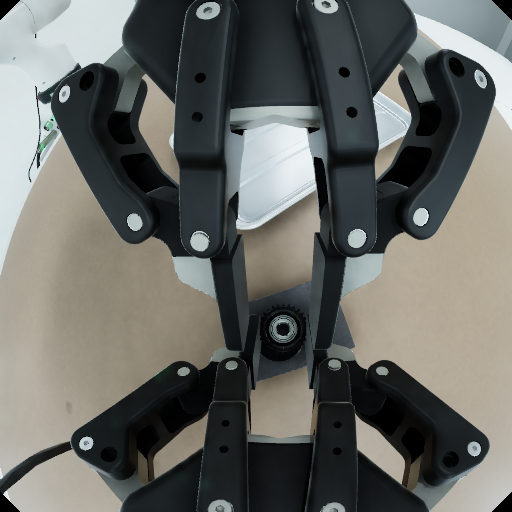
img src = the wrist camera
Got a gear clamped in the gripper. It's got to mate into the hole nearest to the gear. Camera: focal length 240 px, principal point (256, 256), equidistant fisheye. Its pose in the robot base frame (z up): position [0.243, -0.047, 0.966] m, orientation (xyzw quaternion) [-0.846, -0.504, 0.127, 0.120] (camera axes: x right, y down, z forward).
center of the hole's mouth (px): (278, 338)
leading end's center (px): (283, 329)
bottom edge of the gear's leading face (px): (283, 353)
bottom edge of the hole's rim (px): (279, 362)
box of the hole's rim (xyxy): [253, 313, 303, 362]
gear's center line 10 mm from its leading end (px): (283, 329)
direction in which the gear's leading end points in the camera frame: [0.11, 0.33, 0.94]
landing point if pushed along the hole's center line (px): (283, 329)
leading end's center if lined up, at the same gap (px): (278, 338)

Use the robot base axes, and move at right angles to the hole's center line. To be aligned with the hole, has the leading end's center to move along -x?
no

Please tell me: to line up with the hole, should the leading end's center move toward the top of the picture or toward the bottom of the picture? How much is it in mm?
down, 5 mm

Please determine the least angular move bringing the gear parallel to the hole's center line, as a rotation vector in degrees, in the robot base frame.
[-1, 1, 0]

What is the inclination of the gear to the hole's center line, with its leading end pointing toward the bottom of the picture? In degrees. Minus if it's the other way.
0

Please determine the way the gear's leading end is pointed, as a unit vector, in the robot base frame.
[0.01, 0.01, -1.00]

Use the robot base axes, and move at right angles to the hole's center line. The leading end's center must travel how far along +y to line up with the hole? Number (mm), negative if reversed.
-5
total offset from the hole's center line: 6 mm
